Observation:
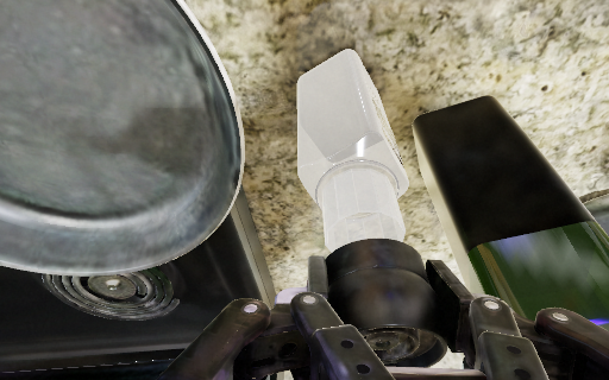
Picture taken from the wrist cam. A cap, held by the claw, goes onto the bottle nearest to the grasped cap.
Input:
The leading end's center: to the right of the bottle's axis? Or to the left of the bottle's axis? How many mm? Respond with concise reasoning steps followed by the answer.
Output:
Leading end at (371, 270), bottle at (364, 237)
Gap along the axis ≈ 21.5 mm
Pushed straight on, it lands at (364, 235)
Its miss has a component of 0.6 px to the right
Scale that way ≈ 1.98 px/mm
Offset = 0.6 / 1.98 = 0.3 mm
Final answer: Right, 0.3 mm
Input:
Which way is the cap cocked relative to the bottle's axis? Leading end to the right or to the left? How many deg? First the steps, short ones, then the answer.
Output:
Leading end at (371, 270)
30 mm back along its center line: (381, 332)
If it were straight, that would be at (382, 332)
The difference has a component of 1.1 px to the left
At about 2.5 px/mm, that's 1.1 / 2.5 = 0.4 mm
Its rear end leans asin(0.4 / 30) = 1° that way, so its leading end points to the right
Final answer: Right, 1°
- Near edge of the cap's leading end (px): (365, 238)
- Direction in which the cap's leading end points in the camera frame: [0.00, -0.68, 0.74]
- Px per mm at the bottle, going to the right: 2.0
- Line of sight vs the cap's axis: 56°
